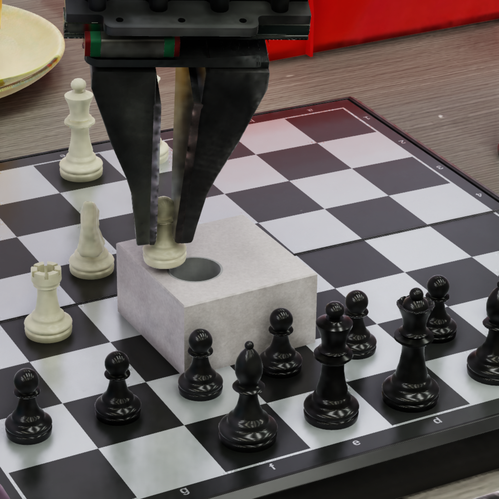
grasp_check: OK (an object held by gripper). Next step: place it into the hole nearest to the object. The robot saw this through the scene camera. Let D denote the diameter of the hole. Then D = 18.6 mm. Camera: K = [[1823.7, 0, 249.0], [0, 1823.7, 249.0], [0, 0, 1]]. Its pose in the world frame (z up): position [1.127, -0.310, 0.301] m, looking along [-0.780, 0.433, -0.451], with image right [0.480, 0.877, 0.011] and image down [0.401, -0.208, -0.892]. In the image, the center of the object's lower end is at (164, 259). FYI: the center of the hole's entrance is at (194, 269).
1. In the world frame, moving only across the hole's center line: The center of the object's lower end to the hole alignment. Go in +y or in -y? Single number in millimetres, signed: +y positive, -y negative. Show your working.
Move right ≈ 10.9 mm, along [0.45, 0.89, 0.00]
Move away from the camera ≈ -2.5 mm, along [-0.89, 0.45, 0.00]
y: 10.9 × 0.89 + -2.5 × 0.45 = 8.6 mm
So: 8.6

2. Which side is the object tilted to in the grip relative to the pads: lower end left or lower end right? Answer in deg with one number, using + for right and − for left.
3

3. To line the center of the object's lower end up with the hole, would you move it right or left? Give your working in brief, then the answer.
Lower end at (164, 259), hole at (194, 269)
Gap along the axis ≈ 2.9 mm
Pushed straight in, it lands at (164, 266)
Its miss has a component of 30.0 px left
Scale that way ≈ 2.76 px/mm
Offset = 30.0 / 2.76 = 10.9 mm
So: right

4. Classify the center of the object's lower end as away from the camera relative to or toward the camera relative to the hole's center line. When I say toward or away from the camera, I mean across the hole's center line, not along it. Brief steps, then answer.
Lower end at (164, 259), hole at (194, 269)
Gap along the axis ≈ 2.9 mm
Pushed straight in, it lands at (164, 266)
Its miss has a component of 3.2 px away from the camera
Scale that way ≈ 1.27 px/mm
Offset = 3.2 / 1.27 = 2.5 mm
So: away

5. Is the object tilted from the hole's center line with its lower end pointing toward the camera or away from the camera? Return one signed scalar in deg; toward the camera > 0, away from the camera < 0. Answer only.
-1

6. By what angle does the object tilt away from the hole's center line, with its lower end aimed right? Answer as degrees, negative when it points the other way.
1

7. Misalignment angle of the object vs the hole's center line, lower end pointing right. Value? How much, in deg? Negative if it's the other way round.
1

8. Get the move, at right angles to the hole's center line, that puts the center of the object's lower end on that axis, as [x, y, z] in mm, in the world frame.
[7.1, 8.6, 0.0]

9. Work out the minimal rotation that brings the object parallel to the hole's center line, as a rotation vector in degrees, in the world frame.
[-1, -1, 0]

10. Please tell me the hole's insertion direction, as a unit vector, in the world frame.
[0.00, 0.00, -1.00]
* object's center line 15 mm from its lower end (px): (163, 222)
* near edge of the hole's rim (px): (195, 281)
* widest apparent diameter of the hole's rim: 52 px
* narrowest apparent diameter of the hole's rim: 24 px
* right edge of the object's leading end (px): (186, 258)
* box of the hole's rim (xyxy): [169, 257, 220, 281]
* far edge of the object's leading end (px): (164, 249)
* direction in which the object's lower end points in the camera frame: [0.00, 0.88, 0.47]
